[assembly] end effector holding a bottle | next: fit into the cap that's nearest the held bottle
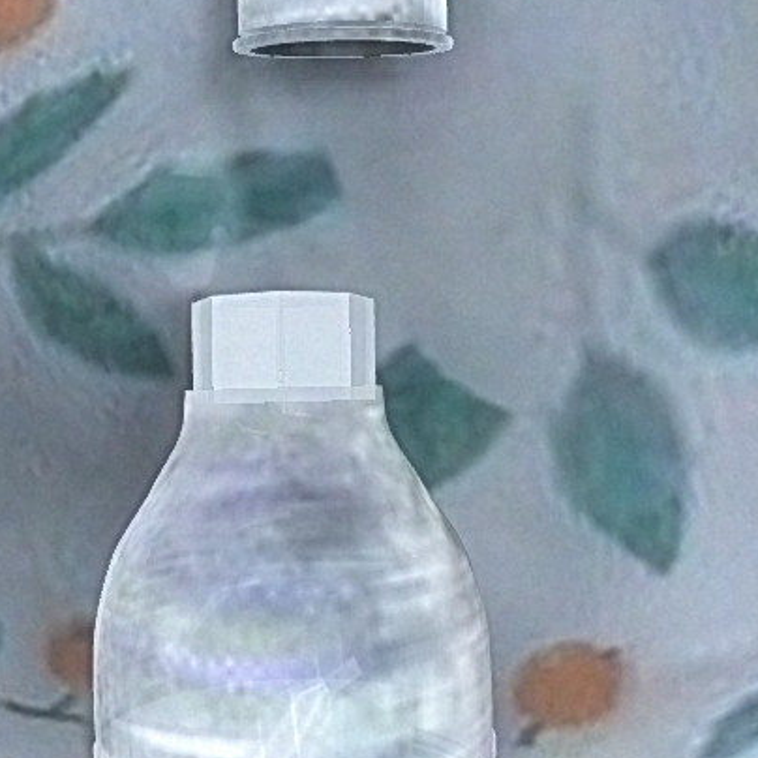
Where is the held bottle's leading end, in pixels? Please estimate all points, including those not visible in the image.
(282, 300)
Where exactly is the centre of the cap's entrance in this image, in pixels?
(343, 48)
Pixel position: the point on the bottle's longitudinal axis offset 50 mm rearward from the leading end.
(291, 649)
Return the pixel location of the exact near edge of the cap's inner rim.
(346, 39)
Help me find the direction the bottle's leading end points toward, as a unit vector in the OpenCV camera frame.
[-0.02, -0.99, -0.14]
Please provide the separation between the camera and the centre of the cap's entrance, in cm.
14.9 cm
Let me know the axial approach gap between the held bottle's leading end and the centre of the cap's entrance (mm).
36.0 mm
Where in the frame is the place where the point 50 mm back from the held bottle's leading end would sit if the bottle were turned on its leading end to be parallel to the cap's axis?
(293, 619)
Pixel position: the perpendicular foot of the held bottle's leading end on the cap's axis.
(347, 288)
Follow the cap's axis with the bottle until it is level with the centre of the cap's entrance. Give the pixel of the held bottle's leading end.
(275, 43)
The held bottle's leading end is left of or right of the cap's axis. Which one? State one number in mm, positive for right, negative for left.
-9.4
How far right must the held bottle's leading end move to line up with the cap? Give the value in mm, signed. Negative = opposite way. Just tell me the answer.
+9.4
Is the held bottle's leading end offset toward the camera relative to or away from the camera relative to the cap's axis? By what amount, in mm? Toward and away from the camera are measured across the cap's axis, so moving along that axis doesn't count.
Hard to tell from this view: somewhere between 13.0 mm toward and 1.0 mm toward. A closer look or another angle would help.
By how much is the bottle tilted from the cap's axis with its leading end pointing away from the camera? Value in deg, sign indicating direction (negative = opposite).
+14
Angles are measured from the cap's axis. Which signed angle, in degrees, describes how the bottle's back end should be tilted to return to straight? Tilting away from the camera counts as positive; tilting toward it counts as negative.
+14°
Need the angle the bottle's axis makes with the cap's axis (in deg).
14°
